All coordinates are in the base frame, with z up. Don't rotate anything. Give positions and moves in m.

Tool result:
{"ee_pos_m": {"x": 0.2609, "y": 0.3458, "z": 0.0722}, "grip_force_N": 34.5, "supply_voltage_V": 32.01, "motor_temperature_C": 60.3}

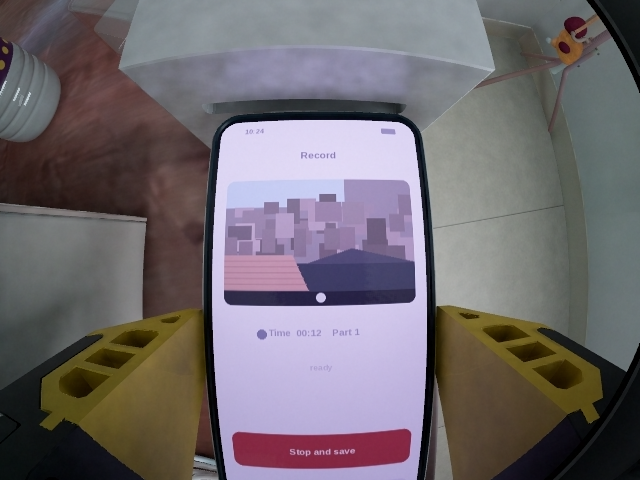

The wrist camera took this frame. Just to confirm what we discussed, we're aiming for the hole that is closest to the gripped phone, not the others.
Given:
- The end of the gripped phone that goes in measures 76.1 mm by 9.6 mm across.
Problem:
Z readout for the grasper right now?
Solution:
0.0722 m
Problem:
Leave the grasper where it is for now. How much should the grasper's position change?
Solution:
{"x": 0.0000, "y": 0.0000, "z": 0.0000}
